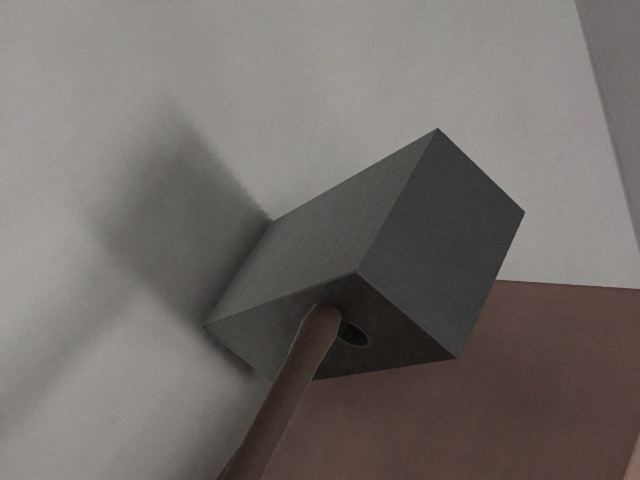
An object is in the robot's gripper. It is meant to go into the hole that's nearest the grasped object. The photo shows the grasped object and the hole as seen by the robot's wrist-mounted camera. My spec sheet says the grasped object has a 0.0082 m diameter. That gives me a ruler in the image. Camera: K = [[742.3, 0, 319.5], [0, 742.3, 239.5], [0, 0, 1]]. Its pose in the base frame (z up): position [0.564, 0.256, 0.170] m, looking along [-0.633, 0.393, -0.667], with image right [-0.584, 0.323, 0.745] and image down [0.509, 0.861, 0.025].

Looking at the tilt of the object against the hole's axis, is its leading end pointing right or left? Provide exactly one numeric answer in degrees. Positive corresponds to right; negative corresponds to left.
-2
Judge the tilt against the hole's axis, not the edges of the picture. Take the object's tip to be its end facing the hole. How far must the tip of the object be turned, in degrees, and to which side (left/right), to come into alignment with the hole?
2 degrees, right
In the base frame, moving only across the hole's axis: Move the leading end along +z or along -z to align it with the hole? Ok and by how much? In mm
0 mm
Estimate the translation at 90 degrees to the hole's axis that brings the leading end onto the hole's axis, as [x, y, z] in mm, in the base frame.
[-2.9, 9.2, -0.4]
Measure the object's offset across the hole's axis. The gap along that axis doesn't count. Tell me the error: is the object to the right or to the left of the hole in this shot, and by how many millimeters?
To the left, 6 millimeters
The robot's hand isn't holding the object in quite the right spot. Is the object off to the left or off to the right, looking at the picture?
It's off to the left.
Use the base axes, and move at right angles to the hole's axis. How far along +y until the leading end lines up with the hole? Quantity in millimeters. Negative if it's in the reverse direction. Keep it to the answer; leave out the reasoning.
9
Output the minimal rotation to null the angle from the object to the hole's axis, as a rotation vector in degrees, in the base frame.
[-3, 8, 5]
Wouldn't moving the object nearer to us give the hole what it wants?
No
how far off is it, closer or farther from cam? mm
closer, 7 mm
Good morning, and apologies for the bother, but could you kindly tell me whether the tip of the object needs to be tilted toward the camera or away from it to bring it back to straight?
Toward
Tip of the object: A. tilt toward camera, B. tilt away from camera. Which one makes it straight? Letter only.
A
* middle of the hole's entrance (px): (348, 333)
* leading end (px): (327, 312)
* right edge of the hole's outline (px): (367, 344)
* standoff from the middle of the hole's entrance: 1 mm
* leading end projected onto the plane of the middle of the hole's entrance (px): (330, 307)
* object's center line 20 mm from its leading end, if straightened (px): (284, 387)
